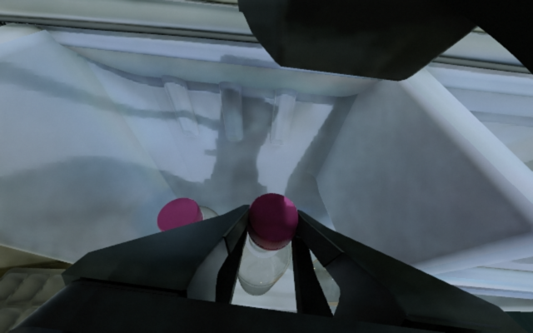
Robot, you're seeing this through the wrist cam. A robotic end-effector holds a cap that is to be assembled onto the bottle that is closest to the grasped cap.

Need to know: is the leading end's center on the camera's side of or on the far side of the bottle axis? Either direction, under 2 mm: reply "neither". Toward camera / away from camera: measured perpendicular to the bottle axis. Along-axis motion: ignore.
Camera's side

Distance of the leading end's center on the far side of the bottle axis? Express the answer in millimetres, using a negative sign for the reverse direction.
-4.6

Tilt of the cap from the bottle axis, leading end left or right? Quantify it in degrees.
1° left

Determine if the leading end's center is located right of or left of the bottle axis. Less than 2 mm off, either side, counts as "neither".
Right

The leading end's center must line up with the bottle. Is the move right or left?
Left

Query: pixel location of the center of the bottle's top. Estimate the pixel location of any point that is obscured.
(264, 232)

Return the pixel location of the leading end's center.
(270, 225)

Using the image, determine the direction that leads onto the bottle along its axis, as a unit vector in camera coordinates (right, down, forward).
[-0.08, 0.68, 0.73]

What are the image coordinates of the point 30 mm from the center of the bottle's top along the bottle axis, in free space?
(267, 216)

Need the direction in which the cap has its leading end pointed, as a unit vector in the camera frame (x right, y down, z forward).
[-0.09, 0.67, 0.74]

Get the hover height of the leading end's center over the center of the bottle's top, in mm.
28.1

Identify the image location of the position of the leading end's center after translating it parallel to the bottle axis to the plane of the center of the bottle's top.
(267, 239)

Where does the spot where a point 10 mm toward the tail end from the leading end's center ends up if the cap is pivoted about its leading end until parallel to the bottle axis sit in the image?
(272, 218)

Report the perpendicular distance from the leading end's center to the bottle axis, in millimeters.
5.7
